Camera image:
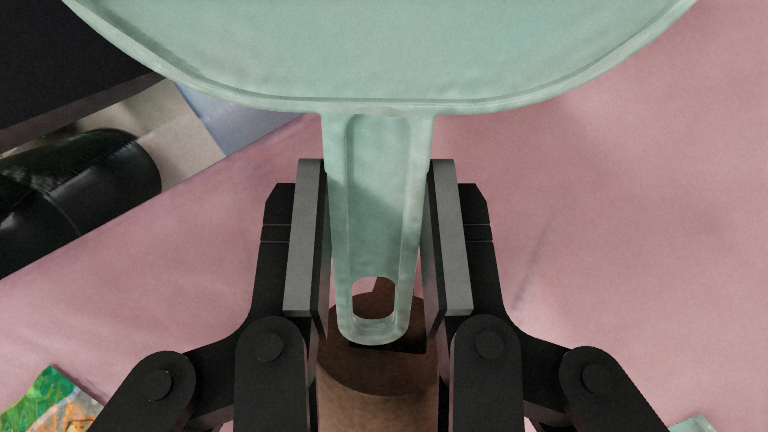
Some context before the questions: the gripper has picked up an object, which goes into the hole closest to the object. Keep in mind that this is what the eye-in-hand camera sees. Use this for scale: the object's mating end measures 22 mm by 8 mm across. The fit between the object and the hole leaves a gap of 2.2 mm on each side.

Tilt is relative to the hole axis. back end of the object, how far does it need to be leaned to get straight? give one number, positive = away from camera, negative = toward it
+10°
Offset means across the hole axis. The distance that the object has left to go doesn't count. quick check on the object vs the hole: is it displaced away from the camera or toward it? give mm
toward the camera, 2.1 mm
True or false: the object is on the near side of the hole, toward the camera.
True
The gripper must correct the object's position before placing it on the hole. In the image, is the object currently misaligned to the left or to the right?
To the left
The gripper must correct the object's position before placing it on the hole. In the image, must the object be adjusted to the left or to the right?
To the right
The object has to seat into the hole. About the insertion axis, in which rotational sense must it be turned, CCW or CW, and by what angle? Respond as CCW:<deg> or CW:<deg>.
CW:8
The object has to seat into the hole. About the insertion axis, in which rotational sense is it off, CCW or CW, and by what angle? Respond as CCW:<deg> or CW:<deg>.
CCW:8
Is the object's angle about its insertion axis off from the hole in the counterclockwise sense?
Yes.
